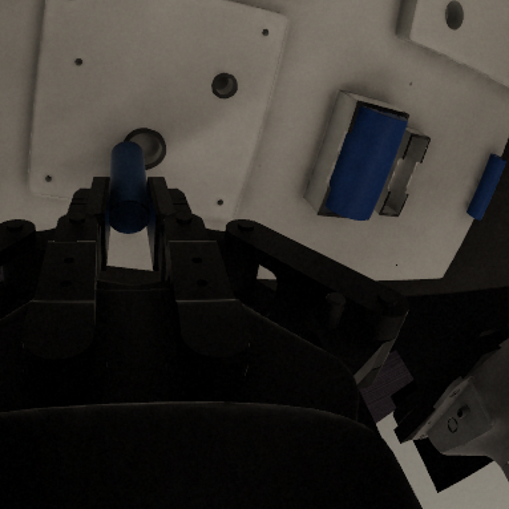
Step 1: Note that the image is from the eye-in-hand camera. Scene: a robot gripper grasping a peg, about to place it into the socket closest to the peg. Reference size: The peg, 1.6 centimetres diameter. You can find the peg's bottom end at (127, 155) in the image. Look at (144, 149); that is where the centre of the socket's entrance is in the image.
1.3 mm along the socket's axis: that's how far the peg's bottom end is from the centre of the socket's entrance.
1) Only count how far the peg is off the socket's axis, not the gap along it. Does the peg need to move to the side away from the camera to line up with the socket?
No

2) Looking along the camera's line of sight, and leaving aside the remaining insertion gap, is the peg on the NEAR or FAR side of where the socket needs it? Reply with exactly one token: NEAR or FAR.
FAR

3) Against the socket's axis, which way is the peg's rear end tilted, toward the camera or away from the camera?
Away

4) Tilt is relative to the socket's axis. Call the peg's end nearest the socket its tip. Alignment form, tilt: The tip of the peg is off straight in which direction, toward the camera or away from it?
The tip is off straight by 5° toward the camera.

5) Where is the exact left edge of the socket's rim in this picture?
(126, 151)

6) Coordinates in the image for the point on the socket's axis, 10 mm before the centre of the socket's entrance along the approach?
(145, 158)

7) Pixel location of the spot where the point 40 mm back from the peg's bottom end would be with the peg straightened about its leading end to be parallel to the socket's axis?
(129, 195)

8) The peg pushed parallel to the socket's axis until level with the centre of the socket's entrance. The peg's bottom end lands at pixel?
(127, 154)

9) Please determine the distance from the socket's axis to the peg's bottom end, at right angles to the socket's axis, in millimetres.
8.5 mm
